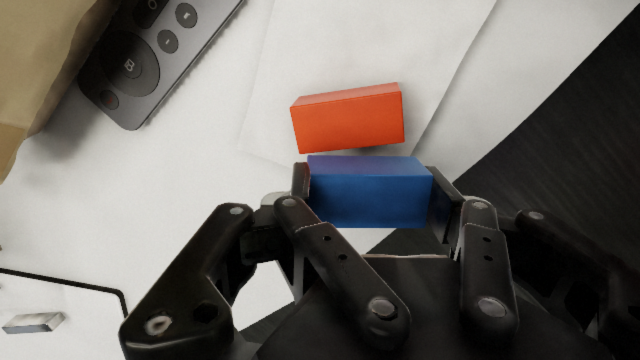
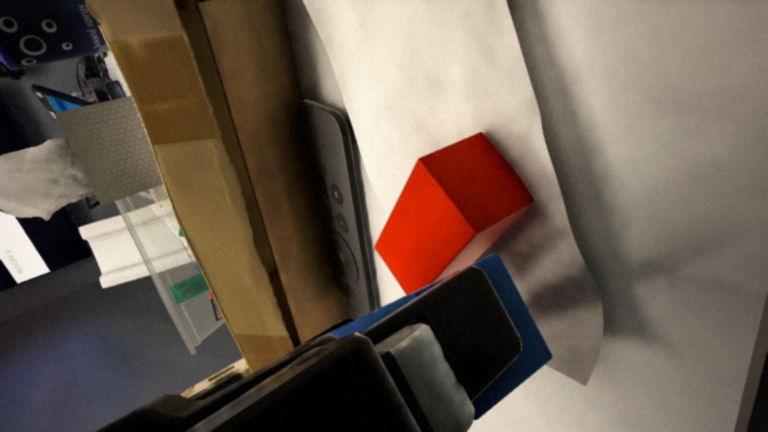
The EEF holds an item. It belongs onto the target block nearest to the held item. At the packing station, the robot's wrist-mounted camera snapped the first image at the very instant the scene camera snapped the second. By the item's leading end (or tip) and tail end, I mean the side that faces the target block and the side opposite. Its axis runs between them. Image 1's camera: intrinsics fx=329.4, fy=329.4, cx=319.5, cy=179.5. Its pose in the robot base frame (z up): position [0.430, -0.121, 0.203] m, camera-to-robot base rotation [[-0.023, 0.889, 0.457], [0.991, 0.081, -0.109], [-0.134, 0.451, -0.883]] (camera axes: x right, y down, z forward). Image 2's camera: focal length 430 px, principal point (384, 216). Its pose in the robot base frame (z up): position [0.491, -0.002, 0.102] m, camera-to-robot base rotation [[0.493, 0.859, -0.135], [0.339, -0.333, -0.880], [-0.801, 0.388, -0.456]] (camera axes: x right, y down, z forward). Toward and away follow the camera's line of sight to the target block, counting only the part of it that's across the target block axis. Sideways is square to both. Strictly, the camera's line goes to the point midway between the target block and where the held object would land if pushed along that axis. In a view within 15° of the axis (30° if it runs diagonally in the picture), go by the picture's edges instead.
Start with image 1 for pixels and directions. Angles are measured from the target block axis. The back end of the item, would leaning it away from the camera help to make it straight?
Yes

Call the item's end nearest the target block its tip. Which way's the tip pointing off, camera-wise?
Away from the camera.
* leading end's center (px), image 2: (455, 325)
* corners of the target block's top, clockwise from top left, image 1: (288, 107), (402, 90), (405, 143), (298, 155)
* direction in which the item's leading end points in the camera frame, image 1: [-0.03, -0.38, 0.92]
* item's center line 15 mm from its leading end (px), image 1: (364, 190)
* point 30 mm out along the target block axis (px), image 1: (342, 145)
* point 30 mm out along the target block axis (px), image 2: (338, 283)
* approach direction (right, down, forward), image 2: [0.80, -0.39, 0.46]

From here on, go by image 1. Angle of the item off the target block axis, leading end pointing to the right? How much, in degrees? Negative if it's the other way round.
-9

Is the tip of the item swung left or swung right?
It's swung left.
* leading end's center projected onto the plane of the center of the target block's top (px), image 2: (472, 312)
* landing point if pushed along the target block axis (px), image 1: (360, 173)

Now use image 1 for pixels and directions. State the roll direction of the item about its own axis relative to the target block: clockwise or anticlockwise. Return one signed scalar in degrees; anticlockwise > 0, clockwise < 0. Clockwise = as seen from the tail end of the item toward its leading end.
-11
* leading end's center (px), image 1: (360, 179)
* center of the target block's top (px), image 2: (414, 241)
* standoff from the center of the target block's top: 7.5 mm
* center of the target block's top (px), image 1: (346, 125)

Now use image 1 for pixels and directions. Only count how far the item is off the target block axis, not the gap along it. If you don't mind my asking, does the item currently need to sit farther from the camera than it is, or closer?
closer

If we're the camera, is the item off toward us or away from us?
away from us

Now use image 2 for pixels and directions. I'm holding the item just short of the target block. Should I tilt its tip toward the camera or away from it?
Toward the camera.

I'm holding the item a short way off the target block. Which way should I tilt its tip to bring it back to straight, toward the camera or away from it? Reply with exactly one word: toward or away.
toward
